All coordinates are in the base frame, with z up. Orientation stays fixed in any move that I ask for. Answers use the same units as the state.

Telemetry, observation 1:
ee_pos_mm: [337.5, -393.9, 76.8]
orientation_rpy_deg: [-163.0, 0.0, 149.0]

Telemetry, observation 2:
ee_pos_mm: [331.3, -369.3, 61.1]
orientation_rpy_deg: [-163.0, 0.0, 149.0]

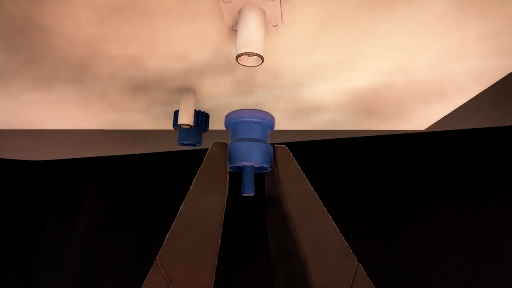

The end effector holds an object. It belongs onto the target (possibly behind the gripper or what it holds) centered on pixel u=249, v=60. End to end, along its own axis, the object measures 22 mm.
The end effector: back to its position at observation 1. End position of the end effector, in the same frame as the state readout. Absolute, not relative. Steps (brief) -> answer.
Now at [331.3, -369.3, 61.1]
Move by [6.2, -24.6, 15.7]
x: 331.3 + 6.2 = 337.5
y: -369.3 - 24.6 = -393.9
z: 61.1 + 15.7 = 76.8
=> [337.5, -393.9, 76.8]
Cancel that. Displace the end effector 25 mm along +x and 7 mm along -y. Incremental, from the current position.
[25.0, -7.0, 0.0]
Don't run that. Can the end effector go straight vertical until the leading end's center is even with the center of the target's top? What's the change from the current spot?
[0.0, 0.0, -16.7]
